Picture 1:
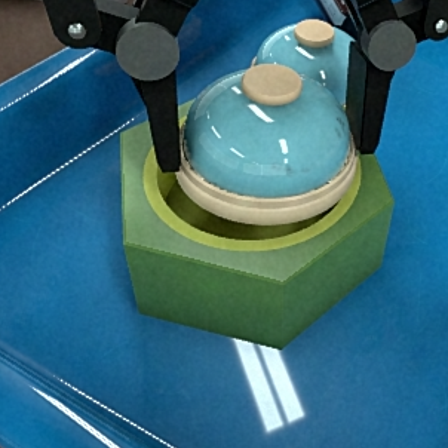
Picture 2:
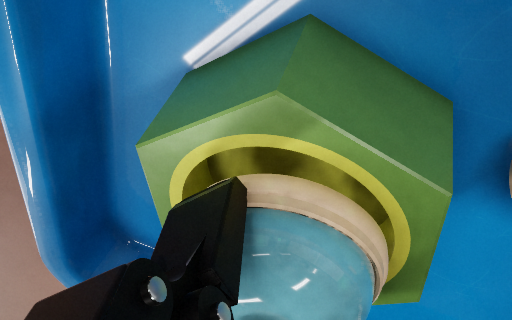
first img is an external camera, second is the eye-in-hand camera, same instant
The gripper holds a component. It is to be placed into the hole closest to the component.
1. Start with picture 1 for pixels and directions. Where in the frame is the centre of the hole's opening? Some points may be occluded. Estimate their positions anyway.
(256, 165)
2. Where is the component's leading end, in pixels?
(267, 162)
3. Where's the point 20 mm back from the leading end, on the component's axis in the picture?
(270, 121)
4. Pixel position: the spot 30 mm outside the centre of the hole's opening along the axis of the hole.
(256, 106)
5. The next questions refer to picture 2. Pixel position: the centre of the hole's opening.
(282, 228)
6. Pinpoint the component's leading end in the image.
(284, 242)
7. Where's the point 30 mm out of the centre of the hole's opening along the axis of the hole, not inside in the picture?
(257, 308)
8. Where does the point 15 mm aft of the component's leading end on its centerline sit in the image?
(275, 281)
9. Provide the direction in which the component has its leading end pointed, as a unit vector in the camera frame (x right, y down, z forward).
[0.22, -0.69, 0.69]
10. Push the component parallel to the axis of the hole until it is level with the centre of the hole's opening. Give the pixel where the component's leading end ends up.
(285, 236)
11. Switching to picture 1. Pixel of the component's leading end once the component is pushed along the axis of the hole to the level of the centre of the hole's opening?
(267, 166)
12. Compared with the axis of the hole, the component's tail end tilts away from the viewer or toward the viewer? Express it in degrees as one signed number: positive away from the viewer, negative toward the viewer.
+3
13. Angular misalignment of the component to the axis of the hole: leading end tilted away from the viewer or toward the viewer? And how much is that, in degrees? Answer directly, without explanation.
3° toward
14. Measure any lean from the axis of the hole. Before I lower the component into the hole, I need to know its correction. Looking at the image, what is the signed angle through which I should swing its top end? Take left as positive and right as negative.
2°
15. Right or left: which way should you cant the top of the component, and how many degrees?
Left, 2 degrees
